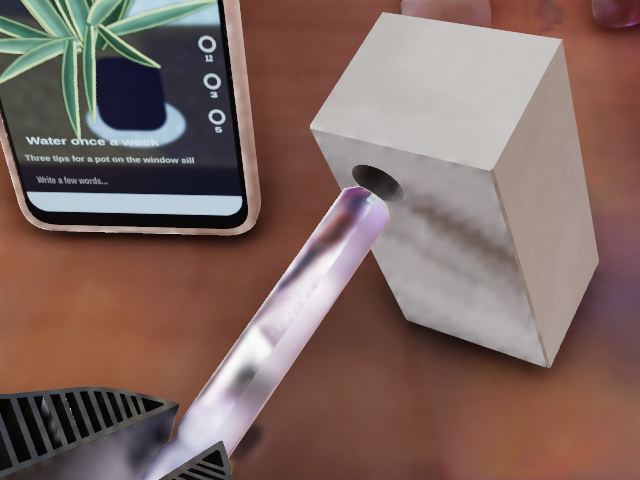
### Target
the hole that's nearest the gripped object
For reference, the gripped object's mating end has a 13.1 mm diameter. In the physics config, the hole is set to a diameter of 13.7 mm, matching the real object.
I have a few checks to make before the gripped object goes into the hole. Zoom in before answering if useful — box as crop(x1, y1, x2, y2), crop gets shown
crop(220, 130, 470, 380)
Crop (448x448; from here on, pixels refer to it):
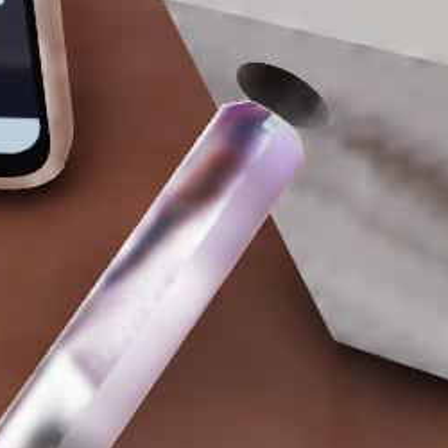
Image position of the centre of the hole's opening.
[282, 96]
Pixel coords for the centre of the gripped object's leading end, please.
[273, 118]
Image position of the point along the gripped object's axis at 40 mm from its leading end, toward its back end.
[97, 373]
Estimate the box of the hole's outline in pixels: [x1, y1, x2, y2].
[236, 62, 329, 128]
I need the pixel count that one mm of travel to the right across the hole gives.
7.6
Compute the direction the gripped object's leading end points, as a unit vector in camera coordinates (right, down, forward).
[0.57, -0.82, 0.07]
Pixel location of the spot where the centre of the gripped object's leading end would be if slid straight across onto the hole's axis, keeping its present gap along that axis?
[267, 121]
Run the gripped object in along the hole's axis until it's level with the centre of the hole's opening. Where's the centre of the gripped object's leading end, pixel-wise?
[288, 92]
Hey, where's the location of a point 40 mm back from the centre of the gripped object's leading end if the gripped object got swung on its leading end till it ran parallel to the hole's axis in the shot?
[122, 375]
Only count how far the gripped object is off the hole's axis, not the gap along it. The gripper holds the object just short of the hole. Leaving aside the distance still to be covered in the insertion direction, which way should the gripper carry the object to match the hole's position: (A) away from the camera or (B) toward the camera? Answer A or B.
A
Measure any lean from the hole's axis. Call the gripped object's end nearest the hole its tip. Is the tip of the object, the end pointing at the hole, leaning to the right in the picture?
Yes
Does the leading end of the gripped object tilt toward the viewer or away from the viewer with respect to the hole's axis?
Toward
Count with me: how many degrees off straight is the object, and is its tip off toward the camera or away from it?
18 degrees, toward the camera.
